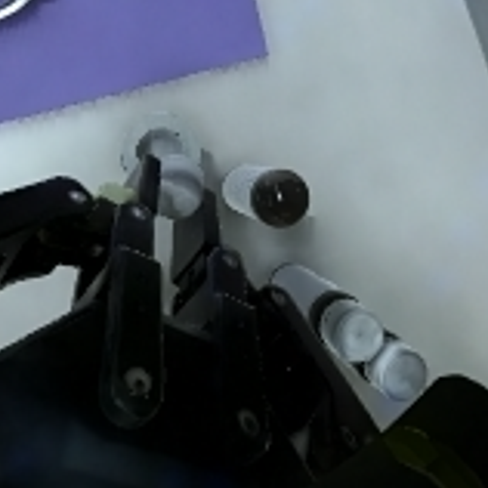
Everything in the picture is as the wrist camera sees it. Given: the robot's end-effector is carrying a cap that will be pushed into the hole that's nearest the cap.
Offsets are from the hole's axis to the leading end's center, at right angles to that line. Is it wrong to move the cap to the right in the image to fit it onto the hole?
Yes
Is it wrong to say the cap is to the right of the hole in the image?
No
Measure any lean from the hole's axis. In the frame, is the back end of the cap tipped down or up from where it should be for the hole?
down
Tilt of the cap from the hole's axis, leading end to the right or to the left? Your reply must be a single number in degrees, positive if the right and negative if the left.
8
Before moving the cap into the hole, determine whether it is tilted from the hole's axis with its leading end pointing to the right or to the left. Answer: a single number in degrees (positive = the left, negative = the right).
-8
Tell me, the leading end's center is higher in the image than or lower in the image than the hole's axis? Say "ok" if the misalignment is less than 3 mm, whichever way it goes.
lower
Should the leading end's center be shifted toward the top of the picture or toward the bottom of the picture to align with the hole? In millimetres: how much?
up, 10 mm
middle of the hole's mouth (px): (161, 152)
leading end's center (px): (176, 178)
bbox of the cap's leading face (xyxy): [149, 154, 203, 200]
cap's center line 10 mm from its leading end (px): (175, 192)
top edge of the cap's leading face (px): (175, 153)
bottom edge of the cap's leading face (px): (177, 200)
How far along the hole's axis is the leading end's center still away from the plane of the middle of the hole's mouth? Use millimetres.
Unclear from nearly end-on: probably 24 to 46 mm. A side view would settle it.
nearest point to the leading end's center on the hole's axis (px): (169, 152)
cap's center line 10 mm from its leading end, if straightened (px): (179, 179)
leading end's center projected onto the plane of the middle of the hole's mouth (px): (168, 174)
